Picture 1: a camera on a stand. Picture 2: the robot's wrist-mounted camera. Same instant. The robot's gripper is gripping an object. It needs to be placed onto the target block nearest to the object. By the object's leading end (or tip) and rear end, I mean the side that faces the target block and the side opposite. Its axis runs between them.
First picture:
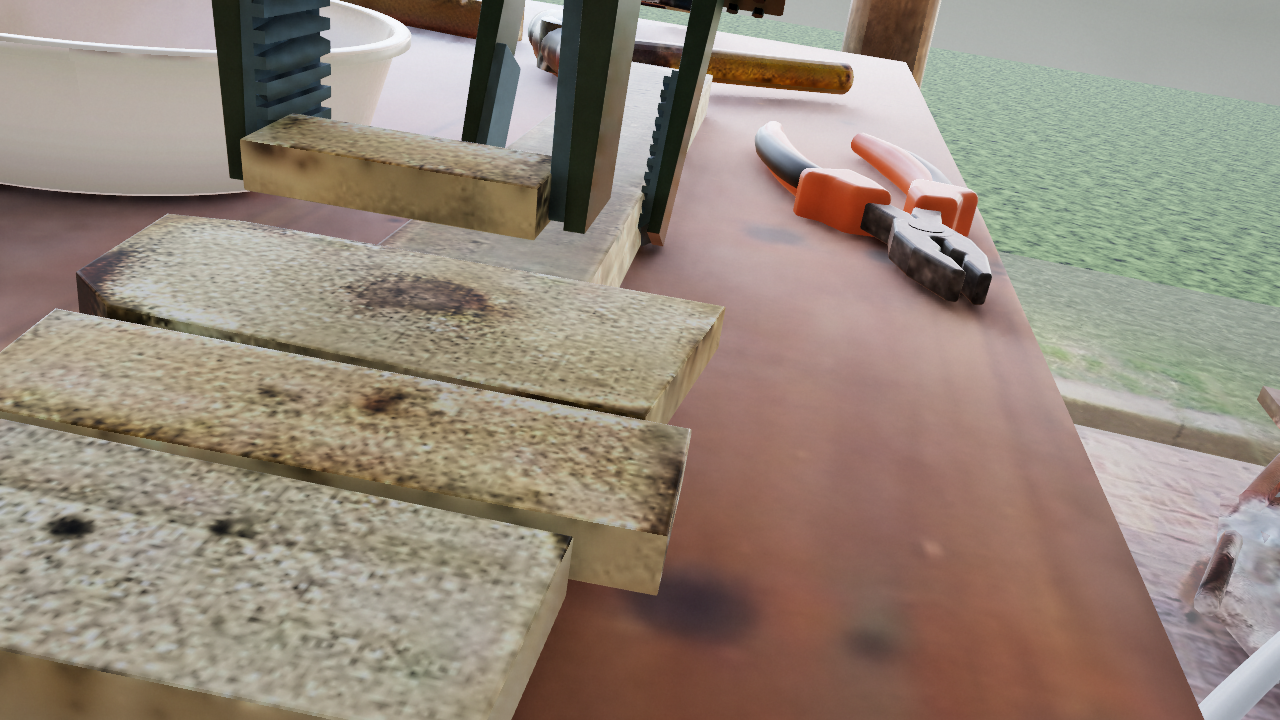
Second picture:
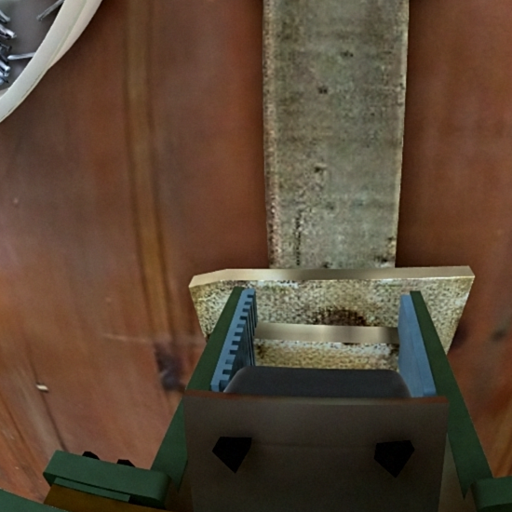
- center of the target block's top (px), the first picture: (401, 300)
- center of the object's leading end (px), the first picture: (408, 199)
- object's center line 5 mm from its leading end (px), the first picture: (407, 170)
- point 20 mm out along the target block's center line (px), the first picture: (406, 183)
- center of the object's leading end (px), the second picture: (325, 342)
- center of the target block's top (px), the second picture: (332, 335)
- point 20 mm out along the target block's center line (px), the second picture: (333, 369)
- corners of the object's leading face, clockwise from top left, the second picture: (253, 321), (399, 326), (393, 360), (256, 355)
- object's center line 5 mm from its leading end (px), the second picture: (325, 352)
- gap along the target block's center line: 14.9 mm
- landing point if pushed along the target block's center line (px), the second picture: (325, 318)
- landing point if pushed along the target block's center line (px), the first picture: (404, 282)

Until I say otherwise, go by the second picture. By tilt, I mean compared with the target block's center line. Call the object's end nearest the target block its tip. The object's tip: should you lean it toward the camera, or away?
away

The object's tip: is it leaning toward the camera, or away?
toward

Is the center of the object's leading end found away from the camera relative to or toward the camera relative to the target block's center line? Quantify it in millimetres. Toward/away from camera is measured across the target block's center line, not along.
8.1 mm toward

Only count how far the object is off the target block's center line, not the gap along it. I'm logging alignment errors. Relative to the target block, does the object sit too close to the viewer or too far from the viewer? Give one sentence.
It sits too close to the viewer.

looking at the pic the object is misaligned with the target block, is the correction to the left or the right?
to the right

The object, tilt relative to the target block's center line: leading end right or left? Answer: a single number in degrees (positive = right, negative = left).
1

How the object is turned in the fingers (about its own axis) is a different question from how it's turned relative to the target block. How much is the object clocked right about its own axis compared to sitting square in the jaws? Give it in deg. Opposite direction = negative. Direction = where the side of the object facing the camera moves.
1

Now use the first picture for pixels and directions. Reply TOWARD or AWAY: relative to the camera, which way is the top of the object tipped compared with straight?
TOWARD

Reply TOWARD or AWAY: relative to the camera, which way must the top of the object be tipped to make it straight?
AWAY

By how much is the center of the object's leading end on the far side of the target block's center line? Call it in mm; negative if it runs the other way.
8.4

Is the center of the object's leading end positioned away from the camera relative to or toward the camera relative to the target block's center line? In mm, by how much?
8.4 mm away
